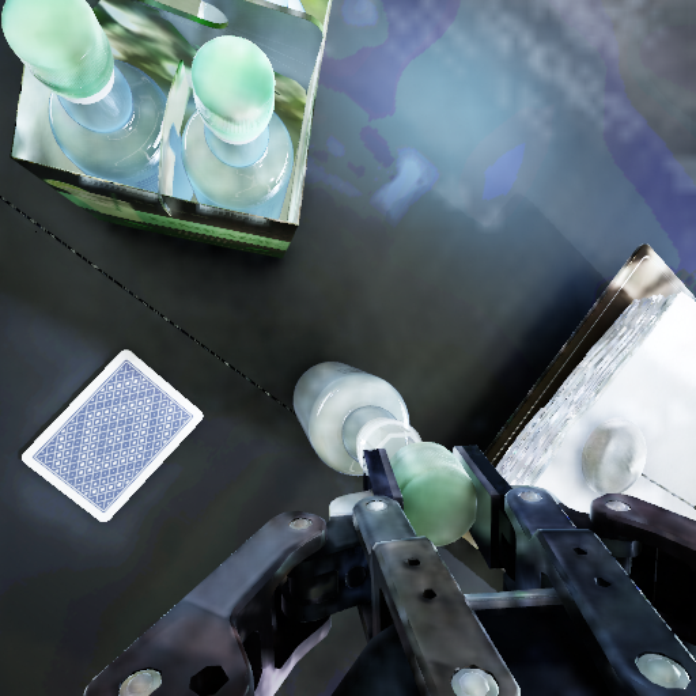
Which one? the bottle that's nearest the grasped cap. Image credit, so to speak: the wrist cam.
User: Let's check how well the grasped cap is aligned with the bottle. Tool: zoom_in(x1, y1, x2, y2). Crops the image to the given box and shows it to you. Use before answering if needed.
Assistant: zoom_in(330, 380, 480, 530)
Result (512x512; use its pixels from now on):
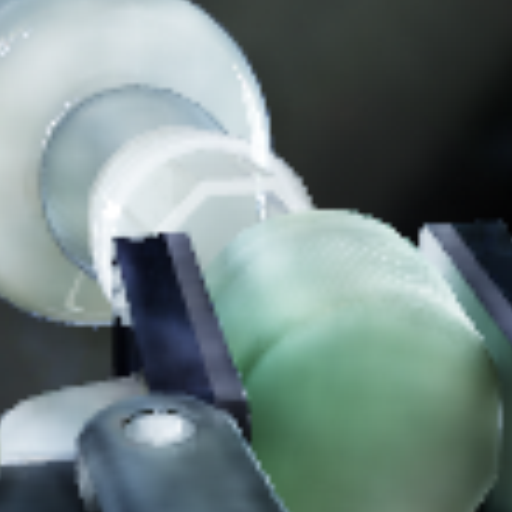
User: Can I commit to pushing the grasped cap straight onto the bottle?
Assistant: Not yet. Swing the grasped cap's rear end 7° right and 8° up in the image, pivoting on its leading end. Shift the grasped cap 0.4 cm left and 0.3 cm up in the image. Then push it straight on.
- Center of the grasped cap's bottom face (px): [313, 333]
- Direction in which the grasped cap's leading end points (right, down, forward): [-0.07, -0.18, 0.98]
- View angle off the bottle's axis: 22°
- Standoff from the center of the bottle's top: 1.2 cm
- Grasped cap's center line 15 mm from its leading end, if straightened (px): [371, 384]
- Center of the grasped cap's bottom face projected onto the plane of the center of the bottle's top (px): [273, 298]
